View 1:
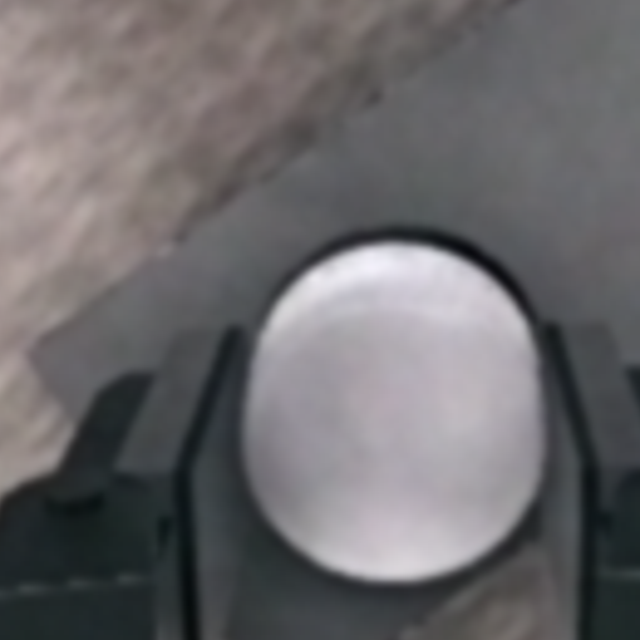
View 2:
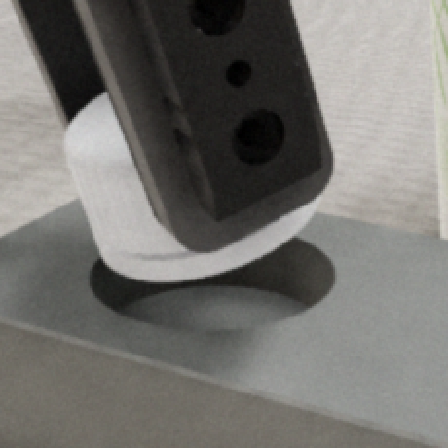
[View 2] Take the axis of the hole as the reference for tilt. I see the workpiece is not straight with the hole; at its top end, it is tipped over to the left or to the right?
It is tipped to the left.
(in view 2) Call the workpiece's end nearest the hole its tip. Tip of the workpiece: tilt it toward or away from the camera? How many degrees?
Toward, 7.1°
